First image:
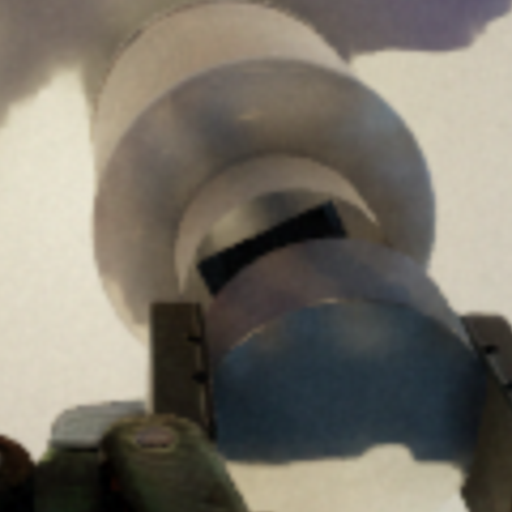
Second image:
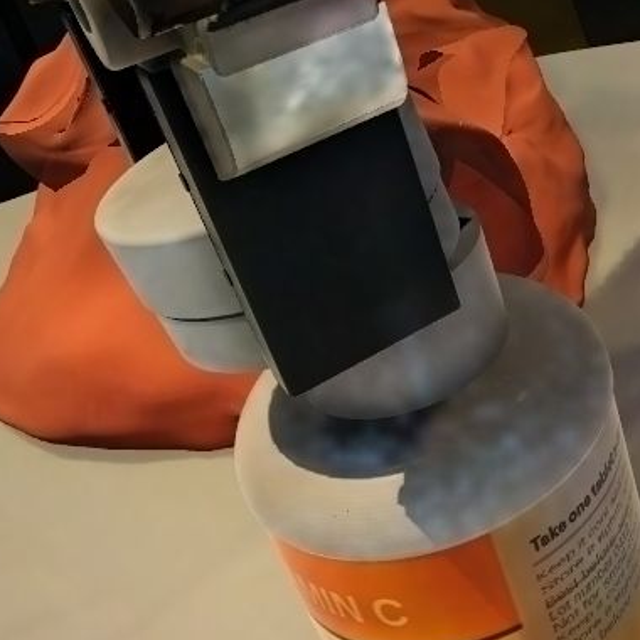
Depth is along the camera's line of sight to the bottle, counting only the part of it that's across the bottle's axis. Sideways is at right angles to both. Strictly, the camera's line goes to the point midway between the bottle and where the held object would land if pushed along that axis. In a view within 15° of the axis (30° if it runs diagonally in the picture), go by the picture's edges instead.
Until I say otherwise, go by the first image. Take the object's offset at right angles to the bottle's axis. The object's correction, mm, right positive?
-1 mm

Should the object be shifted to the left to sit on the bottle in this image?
Yes

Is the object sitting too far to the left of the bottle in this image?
No

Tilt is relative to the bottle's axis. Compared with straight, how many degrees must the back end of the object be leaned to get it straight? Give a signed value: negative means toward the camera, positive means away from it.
-3°

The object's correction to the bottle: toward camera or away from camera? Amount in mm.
Toward camera, 10 mm.

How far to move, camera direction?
10 mm toward the camera.

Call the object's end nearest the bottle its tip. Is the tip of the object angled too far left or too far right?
Too far right

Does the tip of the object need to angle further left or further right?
Further left

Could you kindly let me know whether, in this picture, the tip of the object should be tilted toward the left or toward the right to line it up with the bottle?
The tip should be tilted toward the left.
